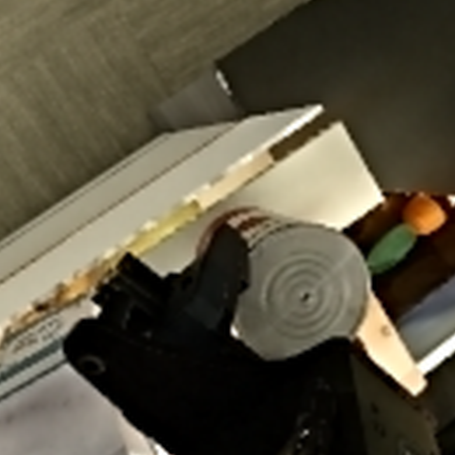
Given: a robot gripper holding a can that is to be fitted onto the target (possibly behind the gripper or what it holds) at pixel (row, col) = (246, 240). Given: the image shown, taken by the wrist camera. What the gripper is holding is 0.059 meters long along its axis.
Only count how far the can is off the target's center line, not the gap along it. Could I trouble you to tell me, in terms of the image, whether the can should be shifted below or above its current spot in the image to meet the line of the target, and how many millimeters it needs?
Above, 3.3 mm

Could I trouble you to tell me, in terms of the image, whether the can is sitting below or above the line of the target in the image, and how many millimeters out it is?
Below, 3.3 mm

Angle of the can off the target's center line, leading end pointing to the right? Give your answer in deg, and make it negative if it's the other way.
-1
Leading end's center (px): x=247, y=260
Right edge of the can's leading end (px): x=297, y=257
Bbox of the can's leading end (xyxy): [194, 207, 297, 312]
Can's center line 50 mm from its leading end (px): x=291, y=290
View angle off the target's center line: 17 degrees
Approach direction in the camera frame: [-0.25, -0.14, 0.96]
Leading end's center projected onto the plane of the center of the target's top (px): x=239, y=254
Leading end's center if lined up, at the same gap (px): x=248, y=251
